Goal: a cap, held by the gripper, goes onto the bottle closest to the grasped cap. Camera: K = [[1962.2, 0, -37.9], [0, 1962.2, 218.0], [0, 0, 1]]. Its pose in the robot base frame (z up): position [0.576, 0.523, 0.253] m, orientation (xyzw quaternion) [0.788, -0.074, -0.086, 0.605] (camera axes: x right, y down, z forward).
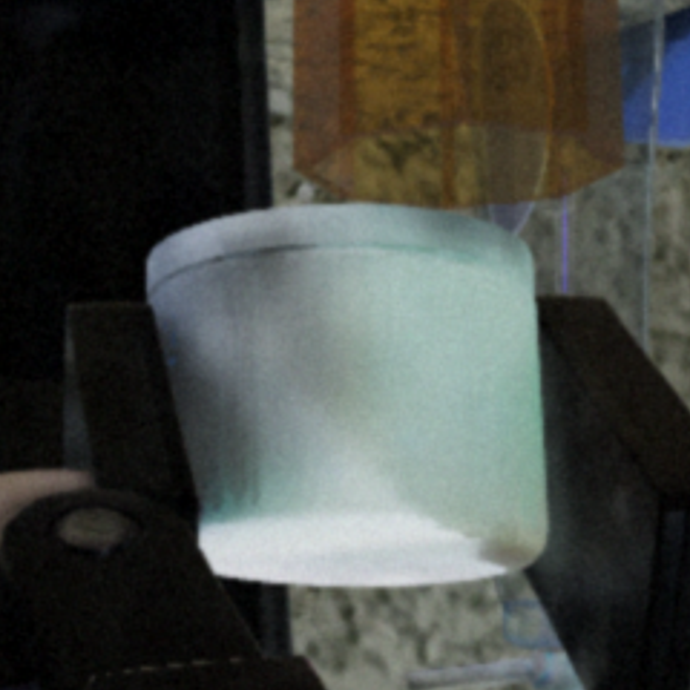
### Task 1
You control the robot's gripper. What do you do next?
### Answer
Swing the cap's back end 4° away from the camera, pivoting on its leading end. Move the cap 9.9 mm right. Then push it straight on.

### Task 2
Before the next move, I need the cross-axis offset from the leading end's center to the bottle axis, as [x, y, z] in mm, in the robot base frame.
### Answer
[9.9, -0.2, 0.0]

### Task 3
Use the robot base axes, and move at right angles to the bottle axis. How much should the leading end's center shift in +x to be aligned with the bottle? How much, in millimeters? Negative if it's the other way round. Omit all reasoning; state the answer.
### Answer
9.9

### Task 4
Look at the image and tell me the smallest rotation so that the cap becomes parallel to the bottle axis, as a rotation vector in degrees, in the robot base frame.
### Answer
[4, -1, 0]

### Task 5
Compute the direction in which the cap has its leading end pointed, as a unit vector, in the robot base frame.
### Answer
[-0.01, -0.08, -1.00]

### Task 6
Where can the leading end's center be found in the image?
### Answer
(335, 263)

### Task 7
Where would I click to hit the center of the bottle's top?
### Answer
(455, 168)

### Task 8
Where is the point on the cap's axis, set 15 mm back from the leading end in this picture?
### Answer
(337, 439)

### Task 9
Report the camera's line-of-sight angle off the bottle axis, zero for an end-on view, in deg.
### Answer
74

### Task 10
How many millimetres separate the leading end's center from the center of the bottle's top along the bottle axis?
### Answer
8.2 mm

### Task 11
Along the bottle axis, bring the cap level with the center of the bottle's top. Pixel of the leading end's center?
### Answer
(335, 169)

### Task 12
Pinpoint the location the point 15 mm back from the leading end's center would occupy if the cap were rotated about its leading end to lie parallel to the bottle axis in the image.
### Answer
(335, 442)
